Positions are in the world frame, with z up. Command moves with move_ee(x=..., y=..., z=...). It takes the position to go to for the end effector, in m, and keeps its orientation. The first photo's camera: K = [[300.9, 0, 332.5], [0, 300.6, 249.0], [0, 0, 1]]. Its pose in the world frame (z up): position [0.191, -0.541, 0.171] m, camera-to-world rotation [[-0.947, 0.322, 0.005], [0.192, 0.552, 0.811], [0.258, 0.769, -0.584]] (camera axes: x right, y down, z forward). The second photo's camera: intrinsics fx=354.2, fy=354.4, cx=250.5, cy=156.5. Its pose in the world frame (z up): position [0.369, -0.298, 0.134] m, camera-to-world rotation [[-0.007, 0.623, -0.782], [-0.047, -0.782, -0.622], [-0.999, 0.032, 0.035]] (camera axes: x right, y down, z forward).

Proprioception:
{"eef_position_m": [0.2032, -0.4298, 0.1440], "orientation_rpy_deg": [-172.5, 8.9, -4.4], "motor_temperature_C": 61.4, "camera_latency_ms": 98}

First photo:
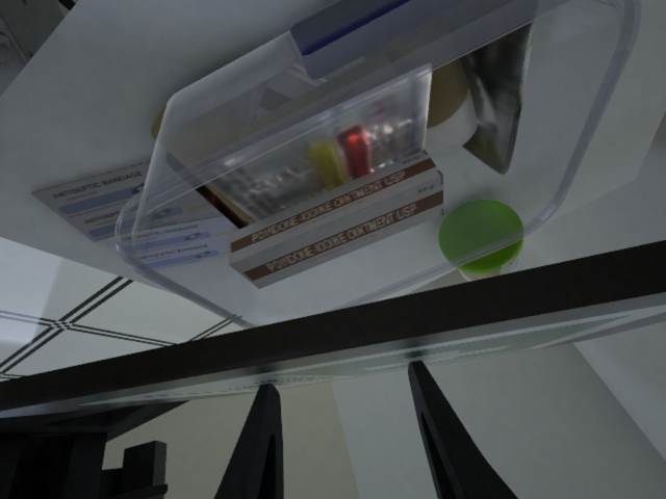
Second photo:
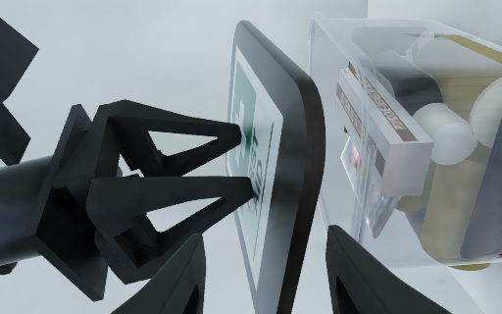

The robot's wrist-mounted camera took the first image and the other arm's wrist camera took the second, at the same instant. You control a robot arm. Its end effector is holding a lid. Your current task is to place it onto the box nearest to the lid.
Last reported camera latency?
98 ms
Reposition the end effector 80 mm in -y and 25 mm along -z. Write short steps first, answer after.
Now at [0.2032, -0.4298, 0.1440]
Move by [0.0000, -0.0800, -0.0250]
x: 0.2032 + 0.0000 = 0.2032
y: -0.4298 - 0.0800 = -0.5098
z: 0.1440 - 0.0250 = 0.1190
Final answer: move_ee(x=0.2032, y=-0.5098, z=0.1190)
